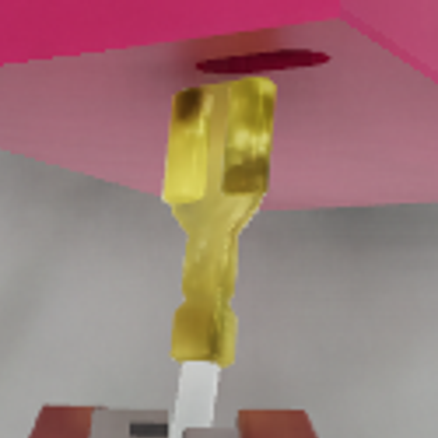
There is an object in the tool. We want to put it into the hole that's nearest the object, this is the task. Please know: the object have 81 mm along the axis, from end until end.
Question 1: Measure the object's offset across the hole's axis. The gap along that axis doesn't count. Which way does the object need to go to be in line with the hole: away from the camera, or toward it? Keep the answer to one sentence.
It needs to go toward the camera.

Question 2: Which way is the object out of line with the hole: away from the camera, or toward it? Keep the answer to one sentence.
It is out of line away from the camera.

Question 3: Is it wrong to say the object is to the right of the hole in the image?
Yes

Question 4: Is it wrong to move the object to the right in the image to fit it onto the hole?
No

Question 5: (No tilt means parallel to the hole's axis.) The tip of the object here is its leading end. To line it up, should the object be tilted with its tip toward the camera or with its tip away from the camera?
Tilt it 11° with its tip toward the camera.

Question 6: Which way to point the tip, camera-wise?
Toward the camera.
